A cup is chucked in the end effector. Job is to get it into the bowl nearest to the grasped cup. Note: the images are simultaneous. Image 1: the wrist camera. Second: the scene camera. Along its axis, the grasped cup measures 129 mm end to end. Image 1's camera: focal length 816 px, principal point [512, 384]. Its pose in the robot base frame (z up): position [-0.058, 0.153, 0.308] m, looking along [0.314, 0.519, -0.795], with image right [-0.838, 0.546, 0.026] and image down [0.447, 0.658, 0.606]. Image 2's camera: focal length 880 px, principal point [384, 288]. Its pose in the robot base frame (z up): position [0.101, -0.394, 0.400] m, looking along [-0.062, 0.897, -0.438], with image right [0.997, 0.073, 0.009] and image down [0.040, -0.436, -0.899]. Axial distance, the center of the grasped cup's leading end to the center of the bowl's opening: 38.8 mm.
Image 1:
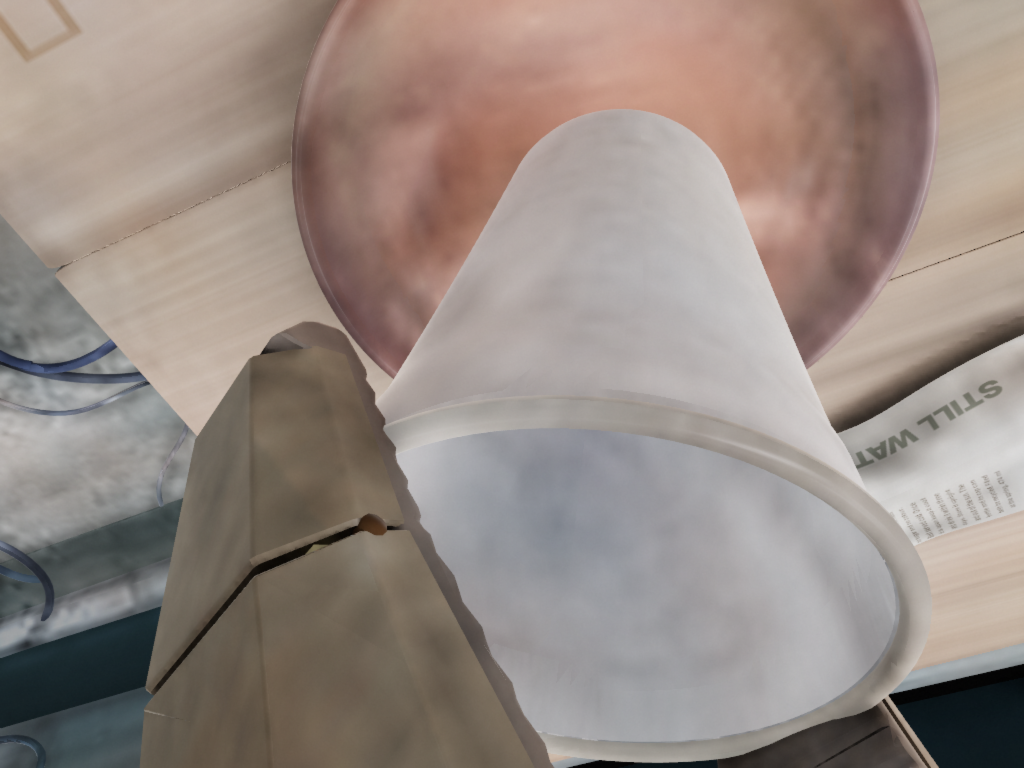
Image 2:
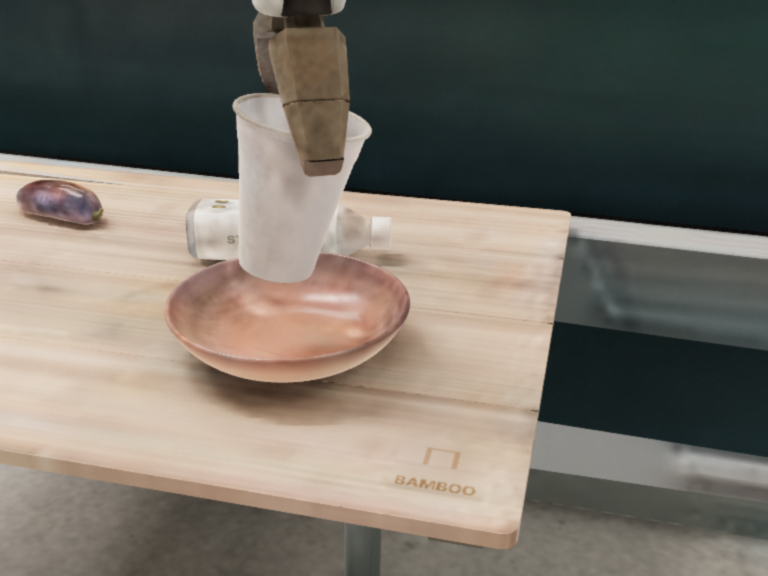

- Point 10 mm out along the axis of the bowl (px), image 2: [288, 288]
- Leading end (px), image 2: [275, 265]
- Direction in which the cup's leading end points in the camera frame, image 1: [0.14, -0.69, 0.71]
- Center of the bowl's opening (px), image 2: [288, 298]
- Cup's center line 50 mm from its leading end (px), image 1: [609, 327]
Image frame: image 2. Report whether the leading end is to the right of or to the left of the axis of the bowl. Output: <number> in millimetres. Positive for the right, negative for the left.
-9.3
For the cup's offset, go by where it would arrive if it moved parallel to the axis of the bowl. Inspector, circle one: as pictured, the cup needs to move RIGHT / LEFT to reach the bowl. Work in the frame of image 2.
Right
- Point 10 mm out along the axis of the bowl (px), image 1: [616, 224]
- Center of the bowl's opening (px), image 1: [612, 210]
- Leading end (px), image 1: [618, 211]
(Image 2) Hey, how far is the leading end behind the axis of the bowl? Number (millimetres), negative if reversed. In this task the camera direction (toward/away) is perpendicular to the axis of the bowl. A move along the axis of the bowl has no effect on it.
-16.2
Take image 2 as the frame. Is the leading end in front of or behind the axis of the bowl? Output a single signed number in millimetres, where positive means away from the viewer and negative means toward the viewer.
-16.2
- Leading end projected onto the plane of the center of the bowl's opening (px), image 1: [602, 157]
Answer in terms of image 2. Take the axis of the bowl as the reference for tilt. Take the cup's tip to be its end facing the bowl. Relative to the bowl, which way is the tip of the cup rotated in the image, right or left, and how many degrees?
Left, 11.6 degrees
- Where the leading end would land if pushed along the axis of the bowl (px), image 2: [277, 307]
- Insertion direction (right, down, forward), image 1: [-0.03, -0.61, 0.80]
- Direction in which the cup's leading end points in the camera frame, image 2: [-0.21, 0.88, 0.43]
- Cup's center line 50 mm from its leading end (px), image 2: [285, 209]
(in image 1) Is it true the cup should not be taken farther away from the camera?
No
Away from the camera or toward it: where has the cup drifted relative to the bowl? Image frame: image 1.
Toward it
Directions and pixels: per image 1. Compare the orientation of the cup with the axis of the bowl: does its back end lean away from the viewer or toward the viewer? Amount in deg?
Away, 3.8°
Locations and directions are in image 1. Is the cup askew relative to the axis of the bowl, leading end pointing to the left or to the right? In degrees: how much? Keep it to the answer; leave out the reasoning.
Right, 11.1°
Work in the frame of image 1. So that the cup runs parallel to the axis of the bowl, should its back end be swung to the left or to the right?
Right
